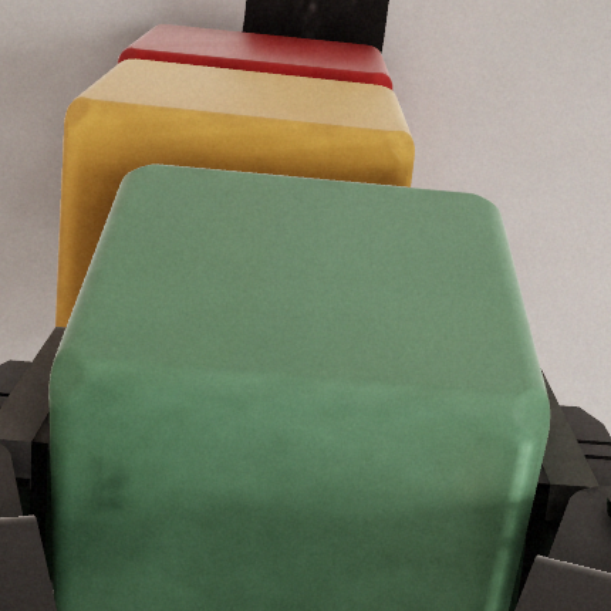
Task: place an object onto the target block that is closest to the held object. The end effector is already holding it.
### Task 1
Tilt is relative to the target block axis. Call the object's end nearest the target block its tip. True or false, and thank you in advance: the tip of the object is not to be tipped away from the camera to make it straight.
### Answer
False
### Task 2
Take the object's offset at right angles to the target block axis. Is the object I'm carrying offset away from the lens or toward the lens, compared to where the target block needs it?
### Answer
It's offset away from the lens.
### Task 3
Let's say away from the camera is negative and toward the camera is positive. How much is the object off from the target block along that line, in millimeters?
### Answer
-3.2 mm
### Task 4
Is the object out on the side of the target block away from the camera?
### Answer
Yes
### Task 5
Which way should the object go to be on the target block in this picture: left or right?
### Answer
left
